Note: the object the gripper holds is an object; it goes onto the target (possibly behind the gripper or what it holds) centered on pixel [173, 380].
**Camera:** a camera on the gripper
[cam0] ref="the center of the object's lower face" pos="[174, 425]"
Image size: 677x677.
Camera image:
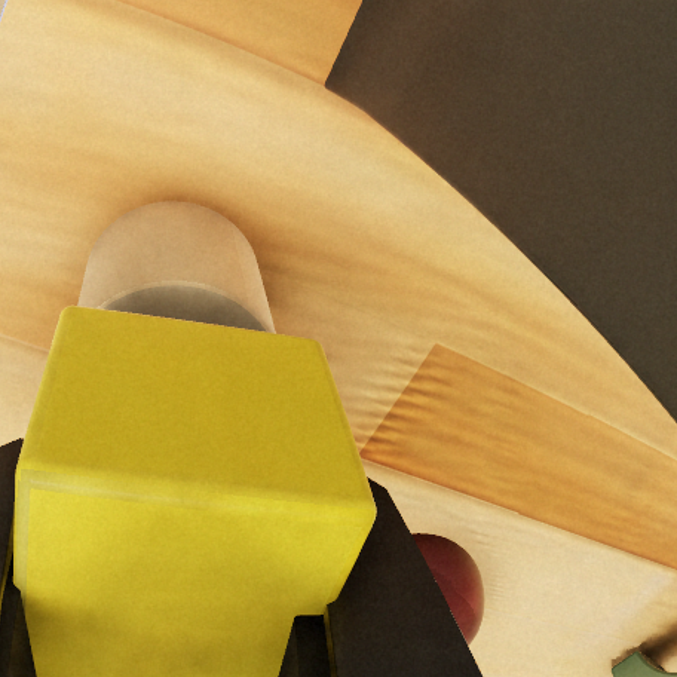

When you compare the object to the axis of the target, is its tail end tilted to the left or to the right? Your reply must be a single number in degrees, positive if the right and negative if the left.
0
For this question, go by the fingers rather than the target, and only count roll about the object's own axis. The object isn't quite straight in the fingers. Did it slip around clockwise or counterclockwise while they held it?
It slipped around clockwise, 8 degrees.
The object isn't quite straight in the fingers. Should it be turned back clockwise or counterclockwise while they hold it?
It should be turned back counterclockwise, 8 degrees.
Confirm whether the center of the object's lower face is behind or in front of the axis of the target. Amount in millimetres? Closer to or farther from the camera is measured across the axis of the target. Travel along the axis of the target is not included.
0.0 mm
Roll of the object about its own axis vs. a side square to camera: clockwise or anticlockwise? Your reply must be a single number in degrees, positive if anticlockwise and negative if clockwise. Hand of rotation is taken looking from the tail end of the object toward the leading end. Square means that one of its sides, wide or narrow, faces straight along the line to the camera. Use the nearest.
-9
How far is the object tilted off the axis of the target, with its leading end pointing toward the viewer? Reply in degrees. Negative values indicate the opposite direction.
-1
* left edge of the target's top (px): [64, 382]
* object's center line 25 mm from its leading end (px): [173, 585]
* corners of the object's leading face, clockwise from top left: [62, 298], [323, 335], [262, 526], [47, 500]
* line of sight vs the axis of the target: 34 deg
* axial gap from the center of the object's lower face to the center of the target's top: 9.6 mm
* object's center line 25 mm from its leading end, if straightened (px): [174, 589]
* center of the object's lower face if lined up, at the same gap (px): [174, 425]
